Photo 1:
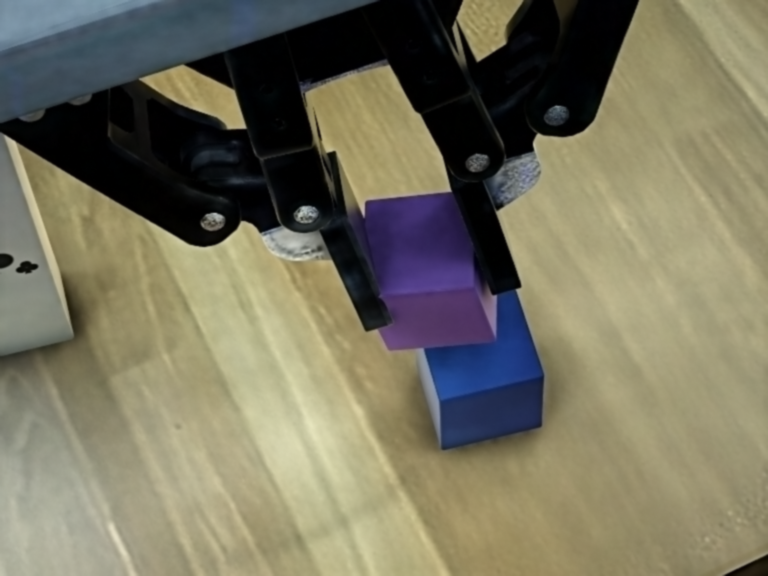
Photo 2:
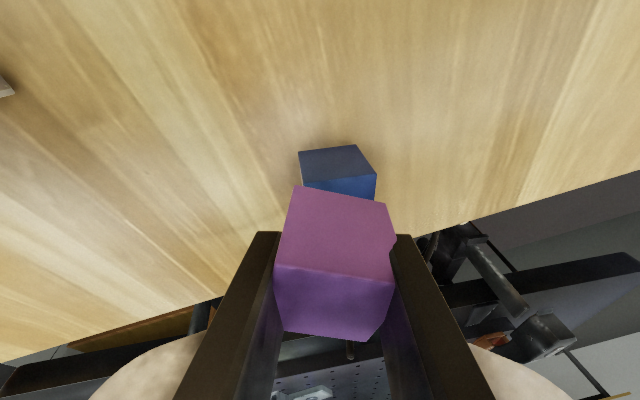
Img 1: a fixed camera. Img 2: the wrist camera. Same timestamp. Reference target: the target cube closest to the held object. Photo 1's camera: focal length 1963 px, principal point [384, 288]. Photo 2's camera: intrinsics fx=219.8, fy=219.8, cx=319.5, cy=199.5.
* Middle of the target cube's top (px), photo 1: [478, 343]
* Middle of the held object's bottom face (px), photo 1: [443, 299]
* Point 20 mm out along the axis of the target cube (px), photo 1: [477, 298]
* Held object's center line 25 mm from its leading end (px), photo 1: [418, 243]
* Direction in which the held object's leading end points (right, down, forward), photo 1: [0.24, 0.50, 0.84]
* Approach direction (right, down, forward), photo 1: [0.04, 0.53, 0.85]
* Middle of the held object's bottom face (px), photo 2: [329, 226]
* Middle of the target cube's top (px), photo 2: [341, 207]
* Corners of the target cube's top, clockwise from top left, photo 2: [302, 183], [378, 173], [371, 227], [309, 237]
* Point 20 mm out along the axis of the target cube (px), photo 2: [356, 250]
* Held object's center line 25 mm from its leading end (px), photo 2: [329, 309]
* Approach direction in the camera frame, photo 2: [-0.16, -0.60, 0.78]
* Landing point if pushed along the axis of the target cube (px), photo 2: [322, 198]
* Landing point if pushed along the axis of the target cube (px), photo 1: [444, 330]
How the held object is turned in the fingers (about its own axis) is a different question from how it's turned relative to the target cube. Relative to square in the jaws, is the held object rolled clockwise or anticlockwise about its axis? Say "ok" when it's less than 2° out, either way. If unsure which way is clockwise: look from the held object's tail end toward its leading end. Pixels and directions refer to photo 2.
Clockwise
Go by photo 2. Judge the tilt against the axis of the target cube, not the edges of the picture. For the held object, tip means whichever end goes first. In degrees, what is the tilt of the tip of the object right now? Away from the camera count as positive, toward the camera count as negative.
+3.7°
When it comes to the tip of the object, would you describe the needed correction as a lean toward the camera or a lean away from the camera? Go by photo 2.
Toward
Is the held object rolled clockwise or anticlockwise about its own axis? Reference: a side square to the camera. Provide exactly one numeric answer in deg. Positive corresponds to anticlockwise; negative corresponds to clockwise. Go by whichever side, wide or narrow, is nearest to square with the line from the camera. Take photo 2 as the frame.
-13.6
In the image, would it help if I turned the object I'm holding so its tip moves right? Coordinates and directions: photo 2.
No
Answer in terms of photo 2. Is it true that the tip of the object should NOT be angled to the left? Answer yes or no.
no
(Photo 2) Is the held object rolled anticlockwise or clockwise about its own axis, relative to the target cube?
Clockwise
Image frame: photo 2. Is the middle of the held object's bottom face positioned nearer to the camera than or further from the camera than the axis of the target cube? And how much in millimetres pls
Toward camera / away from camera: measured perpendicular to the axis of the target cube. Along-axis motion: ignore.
Nearer, 6.8 mm
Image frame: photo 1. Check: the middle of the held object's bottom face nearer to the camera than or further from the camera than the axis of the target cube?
Further
